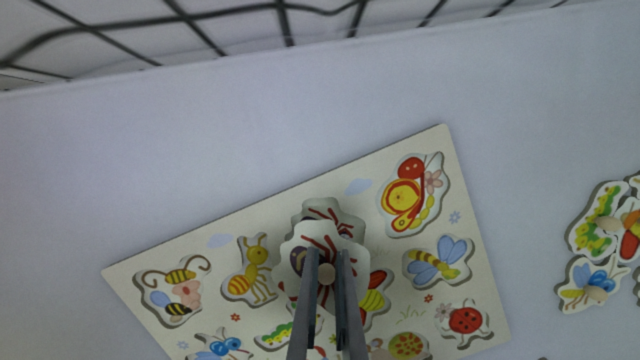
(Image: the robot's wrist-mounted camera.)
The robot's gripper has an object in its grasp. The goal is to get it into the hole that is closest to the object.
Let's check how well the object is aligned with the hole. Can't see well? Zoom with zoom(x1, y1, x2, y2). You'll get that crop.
zoom(200, 150, 410, 360)
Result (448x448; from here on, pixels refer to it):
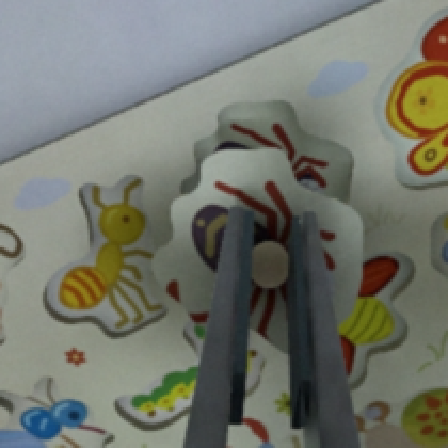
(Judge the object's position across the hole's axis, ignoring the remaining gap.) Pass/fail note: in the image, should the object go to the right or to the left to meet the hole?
To the right
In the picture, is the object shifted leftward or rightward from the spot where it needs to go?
It's shifted leftward.
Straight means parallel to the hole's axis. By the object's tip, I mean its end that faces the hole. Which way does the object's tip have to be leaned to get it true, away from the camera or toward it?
Toward
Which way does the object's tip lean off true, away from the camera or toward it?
Away
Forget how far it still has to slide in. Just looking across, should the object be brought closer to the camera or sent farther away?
closer
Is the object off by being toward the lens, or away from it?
Away from the lens, 7 mm.
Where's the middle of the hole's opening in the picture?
[269, 179]
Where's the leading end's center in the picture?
[259, 249]
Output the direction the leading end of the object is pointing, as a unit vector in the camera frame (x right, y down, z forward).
[-0.01, 0.09, 1.00]
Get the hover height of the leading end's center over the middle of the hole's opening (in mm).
31 mm
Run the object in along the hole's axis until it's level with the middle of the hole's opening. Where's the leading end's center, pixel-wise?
[256, 197]
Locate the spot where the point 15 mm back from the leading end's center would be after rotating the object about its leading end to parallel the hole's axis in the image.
[261, 282]
